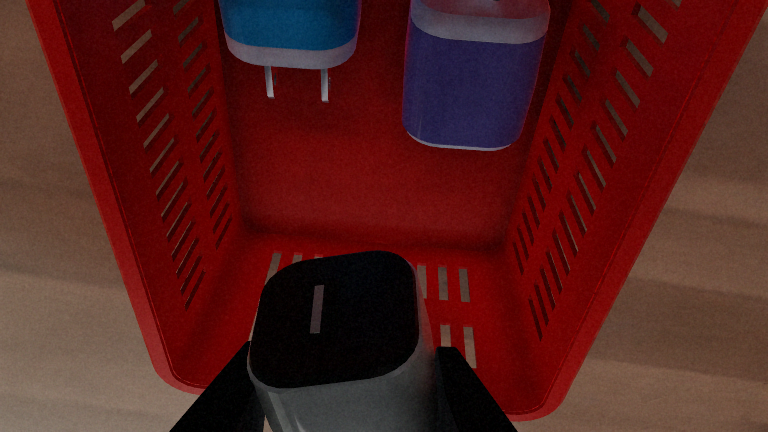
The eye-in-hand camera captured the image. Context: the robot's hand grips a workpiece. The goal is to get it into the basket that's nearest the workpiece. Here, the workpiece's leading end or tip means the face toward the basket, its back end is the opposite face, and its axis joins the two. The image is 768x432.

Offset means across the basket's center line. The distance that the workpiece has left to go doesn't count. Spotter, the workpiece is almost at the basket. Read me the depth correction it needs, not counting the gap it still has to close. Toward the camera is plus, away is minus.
+9 mm

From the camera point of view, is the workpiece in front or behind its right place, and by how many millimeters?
Behind, 9 mm

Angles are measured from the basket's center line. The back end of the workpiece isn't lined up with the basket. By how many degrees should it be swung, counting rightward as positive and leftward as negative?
-3°

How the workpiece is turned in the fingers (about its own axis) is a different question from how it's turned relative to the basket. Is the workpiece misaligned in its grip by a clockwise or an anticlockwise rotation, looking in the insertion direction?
Anticlockwise

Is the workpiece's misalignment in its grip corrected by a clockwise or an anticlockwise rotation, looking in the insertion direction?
Clockwise

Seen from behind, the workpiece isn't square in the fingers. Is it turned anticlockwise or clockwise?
anticlockwise

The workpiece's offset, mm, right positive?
-1 mm

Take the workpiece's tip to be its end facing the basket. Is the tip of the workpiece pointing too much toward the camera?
No

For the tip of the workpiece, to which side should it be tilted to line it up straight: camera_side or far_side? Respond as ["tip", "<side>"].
["tip", "camera_side"]
